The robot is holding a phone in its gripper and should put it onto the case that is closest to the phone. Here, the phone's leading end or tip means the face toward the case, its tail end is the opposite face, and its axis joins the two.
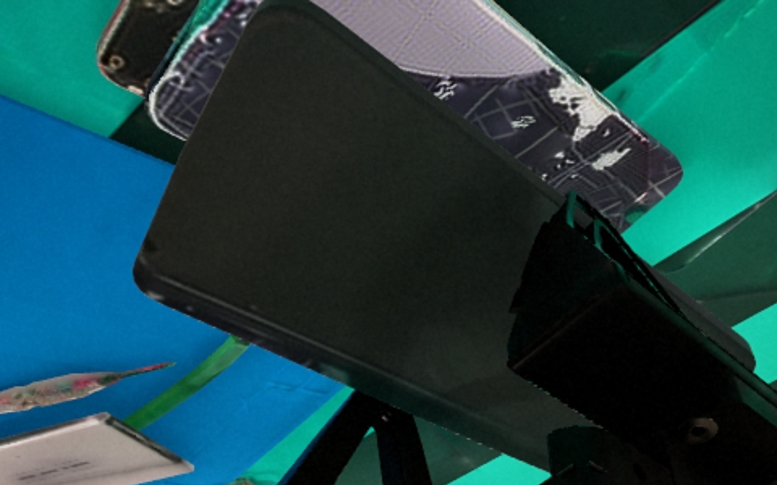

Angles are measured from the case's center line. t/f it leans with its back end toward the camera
true
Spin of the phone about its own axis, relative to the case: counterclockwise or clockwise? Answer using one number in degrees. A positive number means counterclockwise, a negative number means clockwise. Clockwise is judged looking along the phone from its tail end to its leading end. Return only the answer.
+1
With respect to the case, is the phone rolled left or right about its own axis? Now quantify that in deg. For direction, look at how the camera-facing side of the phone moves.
Left, 1°
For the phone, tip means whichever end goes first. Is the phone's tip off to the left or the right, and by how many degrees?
The right, 7°
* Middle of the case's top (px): [463, 152]
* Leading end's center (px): [482, 307]
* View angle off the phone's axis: 45°
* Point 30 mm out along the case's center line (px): [485, 228]
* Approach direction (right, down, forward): [-0.23, -0.81, 0.54]
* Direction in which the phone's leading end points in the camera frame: [-0.09, -0.72, 0.68]
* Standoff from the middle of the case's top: 55 mm
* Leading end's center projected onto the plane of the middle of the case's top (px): [442, 157]
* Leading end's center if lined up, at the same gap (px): [507, 301]
